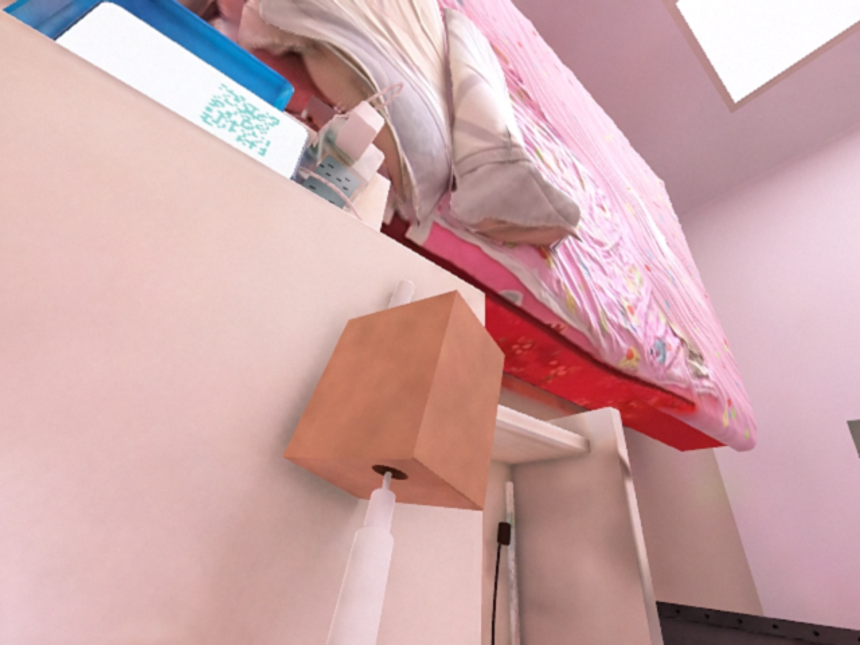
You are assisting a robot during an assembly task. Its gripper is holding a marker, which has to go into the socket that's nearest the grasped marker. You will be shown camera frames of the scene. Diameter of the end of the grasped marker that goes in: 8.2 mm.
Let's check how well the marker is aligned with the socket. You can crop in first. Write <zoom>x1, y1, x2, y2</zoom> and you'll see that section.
<zoom>310, 410, 470, 570</zoom>
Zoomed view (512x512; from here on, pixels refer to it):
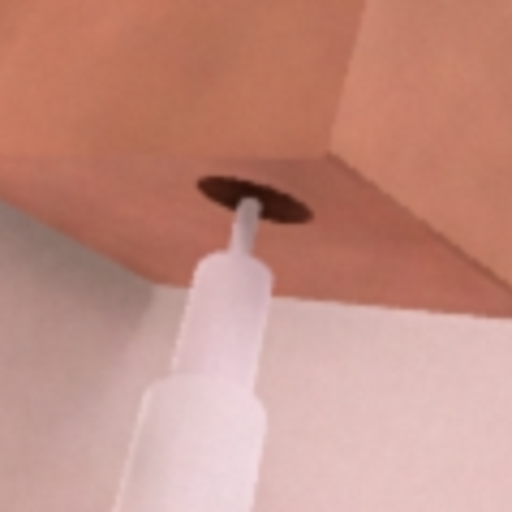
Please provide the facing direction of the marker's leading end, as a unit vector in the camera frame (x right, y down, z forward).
[0.10, -0.53, 0.84]
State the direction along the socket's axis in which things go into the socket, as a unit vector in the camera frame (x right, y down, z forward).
[0.23, -0.76, 0.61]
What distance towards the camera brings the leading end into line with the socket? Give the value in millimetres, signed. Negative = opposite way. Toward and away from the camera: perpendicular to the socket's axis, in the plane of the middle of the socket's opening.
-4.9
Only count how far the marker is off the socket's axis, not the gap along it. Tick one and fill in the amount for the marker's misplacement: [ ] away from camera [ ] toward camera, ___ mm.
Toward camera, 4.9 mm
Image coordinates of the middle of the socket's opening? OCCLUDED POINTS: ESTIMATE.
[255, 200]
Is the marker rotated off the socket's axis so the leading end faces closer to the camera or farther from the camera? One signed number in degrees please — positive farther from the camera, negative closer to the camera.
20
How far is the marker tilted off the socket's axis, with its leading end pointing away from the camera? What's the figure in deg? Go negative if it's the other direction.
20
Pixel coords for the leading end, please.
[251, 199]
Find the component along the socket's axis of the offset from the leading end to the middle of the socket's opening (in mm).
1.3 mm
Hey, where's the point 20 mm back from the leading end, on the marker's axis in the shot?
[190, 479]
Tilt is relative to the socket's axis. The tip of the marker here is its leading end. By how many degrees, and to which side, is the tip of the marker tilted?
4° to the left
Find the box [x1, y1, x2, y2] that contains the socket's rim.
[196, 176, 313, 224]
